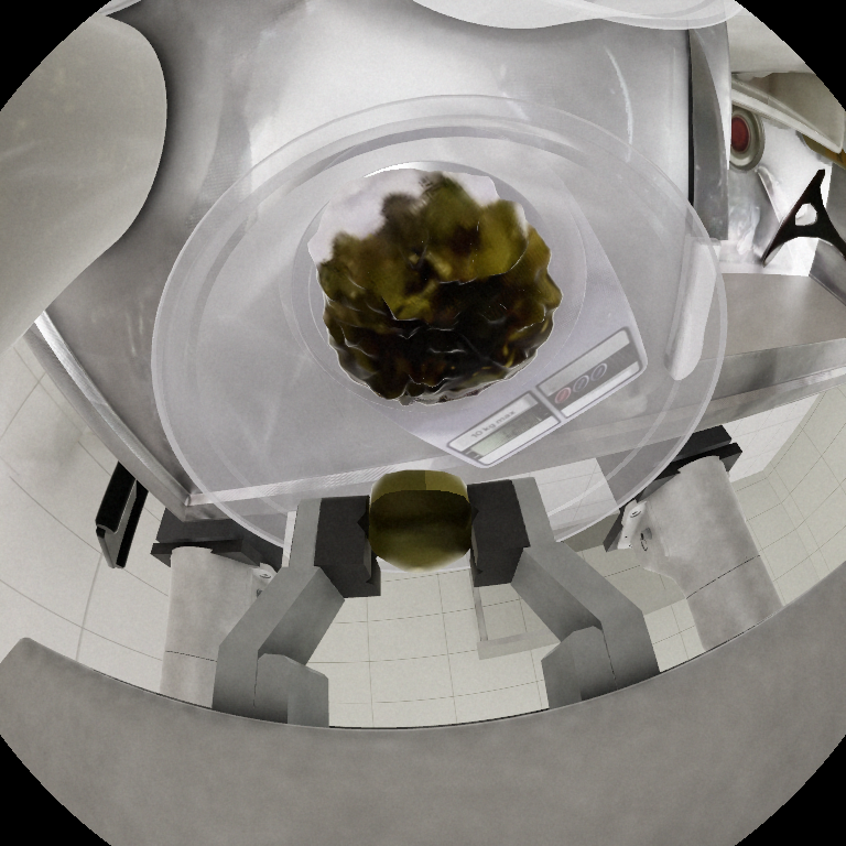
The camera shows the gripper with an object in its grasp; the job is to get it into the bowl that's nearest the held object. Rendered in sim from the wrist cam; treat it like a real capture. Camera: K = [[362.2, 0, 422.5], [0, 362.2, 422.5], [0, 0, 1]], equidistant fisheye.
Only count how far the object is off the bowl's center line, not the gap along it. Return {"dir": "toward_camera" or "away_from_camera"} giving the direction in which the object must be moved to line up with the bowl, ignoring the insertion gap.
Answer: {"dir": "away_from_camera"}
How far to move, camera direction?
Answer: 3.1 mm away from the camera.
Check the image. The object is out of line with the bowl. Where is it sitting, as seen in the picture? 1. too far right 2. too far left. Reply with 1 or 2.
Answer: 2
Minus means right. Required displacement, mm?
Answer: -13.4 mm
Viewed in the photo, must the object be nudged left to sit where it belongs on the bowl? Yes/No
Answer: No
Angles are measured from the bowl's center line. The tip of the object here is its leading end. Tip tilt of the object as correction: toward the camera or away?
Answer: As correction, the tip should be tilted 8° toward the camera.
